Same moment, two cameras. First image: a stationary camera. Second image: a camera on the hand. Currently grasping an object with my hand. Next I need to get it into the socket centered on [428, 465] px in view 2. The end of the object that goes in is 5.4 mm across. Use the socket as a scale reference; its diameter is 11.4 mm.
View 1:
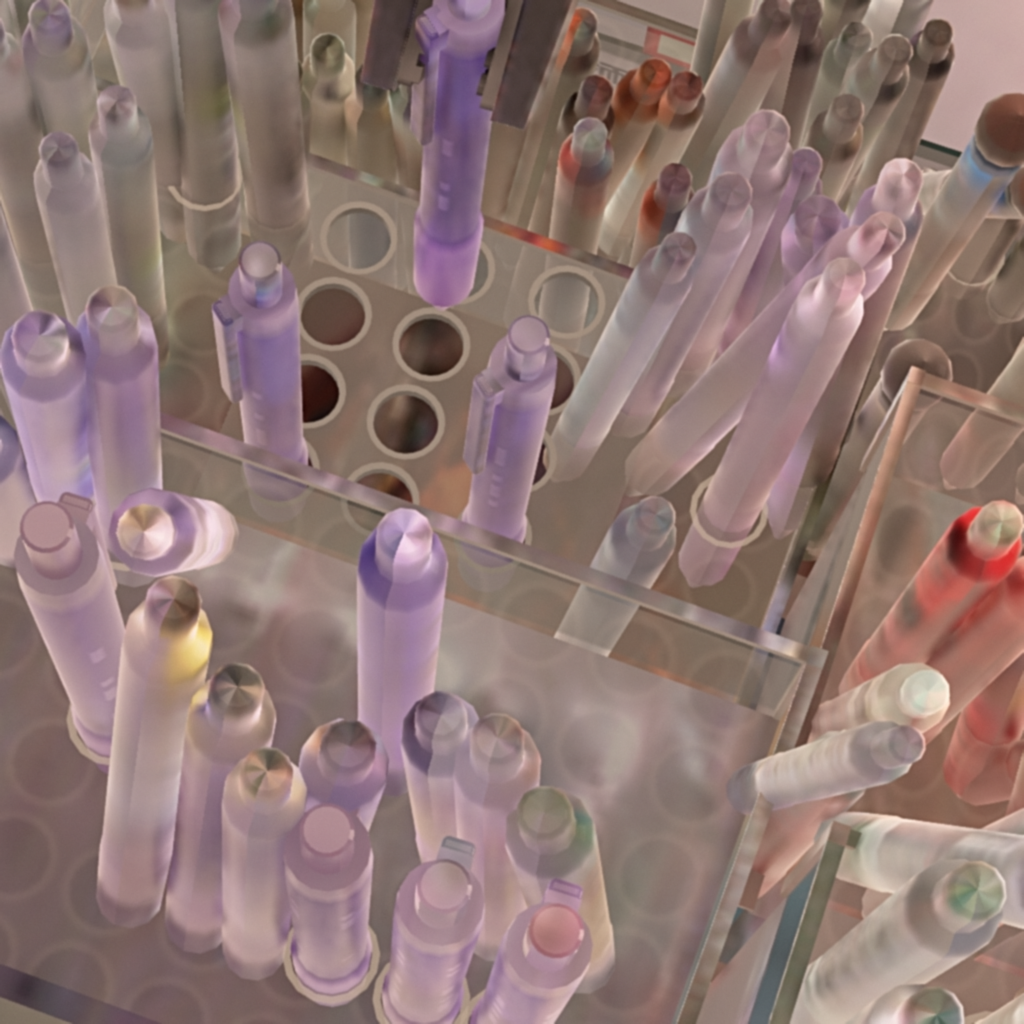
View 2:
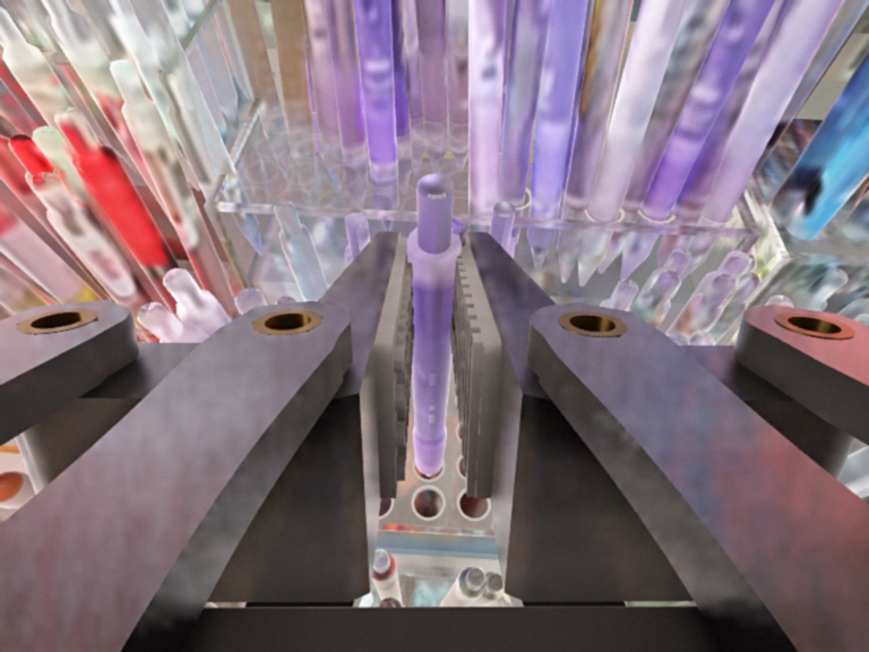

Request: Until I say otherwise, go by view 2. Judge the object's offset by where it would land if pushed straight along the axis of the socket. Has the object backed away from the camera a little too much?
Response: No
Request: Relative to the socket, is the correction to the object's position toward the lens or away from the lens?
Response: Away from the lens
